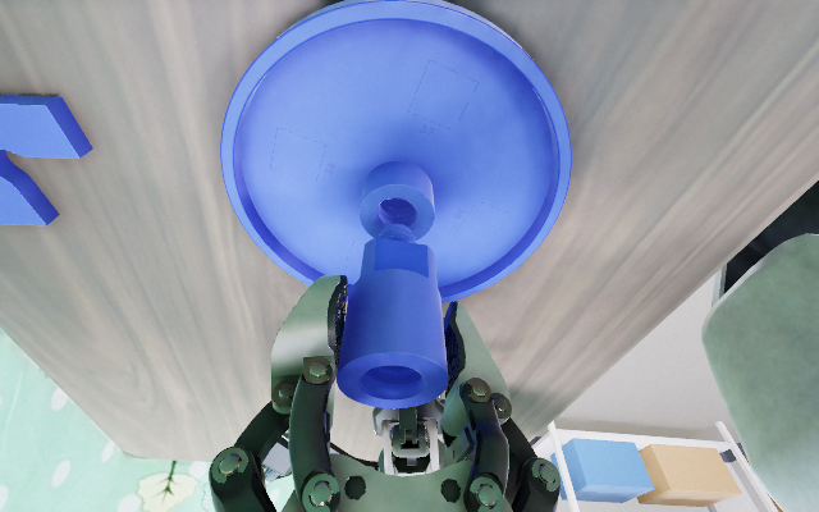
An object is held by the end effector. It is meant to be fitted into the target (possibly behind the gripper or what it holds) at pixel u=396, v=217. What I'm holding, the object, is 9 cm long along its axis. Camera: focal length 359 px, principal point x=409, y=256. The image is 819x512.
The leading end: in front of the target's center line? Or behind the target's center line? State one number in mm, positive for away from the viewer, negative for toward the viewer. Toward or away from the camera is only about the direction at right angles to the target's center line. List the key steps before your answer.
Leading end at x=396, y=234, target at x=396, y=217
Gap along the axis ≈ 8.8 mm
Pushed straight in, it lands at x=397, y=224
Its miss has a component of 7.5 px away from the viewer
Scale that way ≈ 1.37 px/mm
Offset = 7.5 / 1.37 = 5.5 mm
So: +5.5
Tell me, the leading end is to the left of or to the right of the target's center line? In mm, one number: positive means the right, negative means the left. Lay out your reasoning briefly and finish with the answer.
Leading end at x=396, y=234, target at x=396, y=217
Gap along the axis ≈ 8.8 mm
Pushed straight in, it lands at x=397, y=224
Its miss has a component of 0.8 px to the right
Scale that way ≈ 1.72 px/mm
Offset = 0.8 / 1.72 = 0.5 mm
So: +0.5
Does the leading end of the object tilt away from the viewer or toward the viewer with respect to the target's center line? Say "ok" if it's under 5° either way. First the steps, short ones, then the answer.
Leading end at x=396, y=234
50 mm back along its center line: x=395, y=302
If it were straight, that would be at x=394, y=302
The difference has a component of 0.7 px toward the viewer
At about 1.37 px/mm, that's 0.7 / 1.37 = 0.5 mm
Its back end leans asin(0.5 / 50) = 1° that way, so its leading end points away from the viewer
So: ok
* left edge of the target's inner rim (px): x=374, y=216
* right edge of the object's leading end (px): x=412, y=234
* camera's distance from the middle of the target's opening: 20.8 cm
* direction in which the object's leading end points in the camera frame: [-0.01, -0.68, 0.74]
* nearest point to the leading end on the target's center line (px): x=396, y=226
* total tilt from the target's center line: 1°
